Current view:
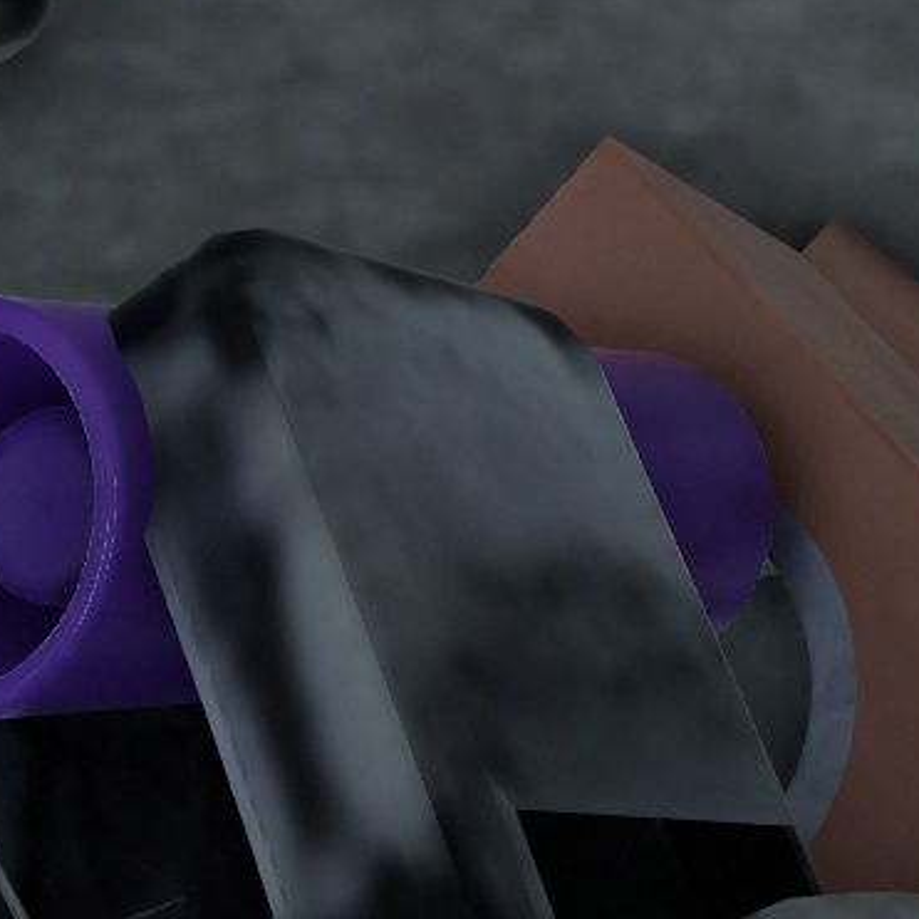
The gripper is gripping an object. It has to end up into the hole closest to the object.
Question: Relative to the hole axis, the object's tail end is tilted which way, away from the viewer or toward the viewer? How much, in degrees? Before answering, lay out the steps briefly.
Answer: If it were straight, the object would be seen about 31° from end-on
It's seen about 30° from end-on
Its tail end leans 31 - 30 = 1° toward the viewer, so its leading end points away from the viewer
Final answer: 1° toward
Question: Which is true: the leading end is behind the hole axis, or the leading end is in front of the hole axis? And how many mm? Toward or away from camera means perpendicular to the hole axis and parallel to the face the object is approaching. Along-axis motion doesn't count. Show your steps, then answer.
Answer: Leading end at (639, 507), hole at (637, 695)
Gap along the axis ≈ 2.3 mm
Pushed straight in, it lands at (663, 516)
Its miss has a component of 32.3 px away from the viewer
Scale that way ≈ 18.66 px/mm
Offset = 32.3 / 18.66 = 1.7 mm
Final answer: 1.7 mm behind
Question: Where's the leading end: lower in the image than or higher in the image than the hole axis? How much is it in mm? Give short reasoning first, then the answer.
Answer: Leading end at (639, 507), hole at (637, 695)
Gap along the axis ≈ 2.3 mm
Pushed straight in, it lands at (663, 516)
Its miss has a component of 177.7 px toward the top of the picture
Scale that way ≈ 22.0 px/mm
Offset = 177.7 / 22.0 = 8.1 mm
Final answer: 8.1 mm higher
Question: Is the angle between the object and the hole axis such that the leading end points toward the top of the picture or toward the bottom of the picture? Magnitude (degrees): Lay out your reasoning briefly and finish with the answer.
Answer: Leading end at (639, 507)
30 mm back along its center line: (233, 506)
If it were straight, that would be at (258, 352)
The difference has a component of 153.7 px toward the bottom of the picture
At about 27.23 px/mm, that's 153.7 / 27.23 = 5.6 mm
Its tail end leans asin(5.6 / 30) = 11° that way, so its leading end points toward the top of the picture
Final answer: 11° up
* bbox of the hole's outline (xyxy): [475, 503, 811, 897]
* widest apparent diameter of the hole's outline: 395 px
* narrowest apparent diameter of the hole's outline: 332 px
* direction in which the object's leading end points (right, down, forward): [0.50, 0.16, 0.85]
